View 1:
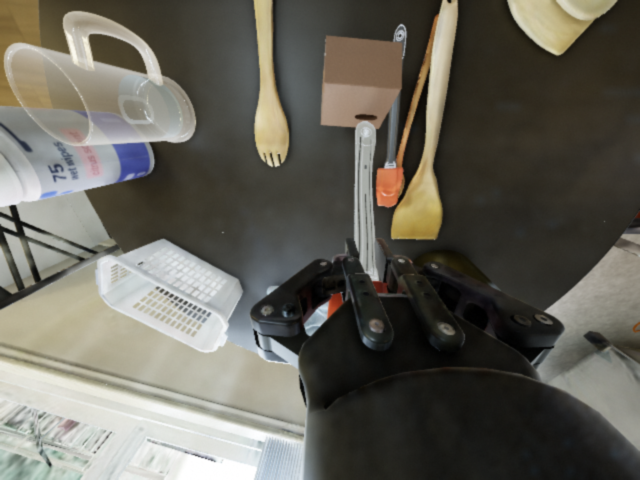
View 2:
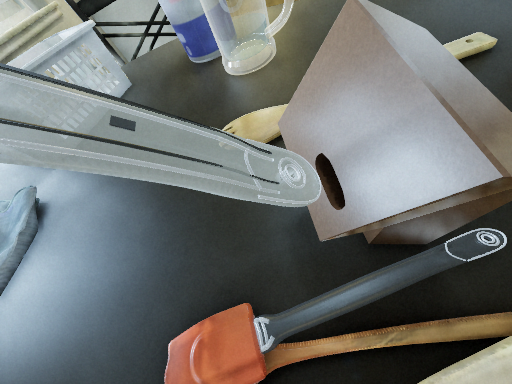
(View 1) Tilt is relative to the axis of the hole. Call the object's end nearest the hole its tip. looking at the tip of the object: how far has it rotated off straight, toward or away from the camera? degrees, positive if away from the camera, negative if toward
+14°

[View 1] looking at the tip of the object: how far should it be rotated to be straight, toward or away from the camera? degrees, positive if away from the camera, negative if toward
-14°

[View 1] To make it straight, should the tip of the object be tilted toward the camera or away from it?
The tip should be tilted 14° toward the camera.

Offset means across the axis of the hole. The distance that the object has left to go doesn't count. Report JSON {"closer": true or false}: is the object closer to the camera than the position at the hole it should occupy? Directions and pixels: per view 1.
{"closer": false}
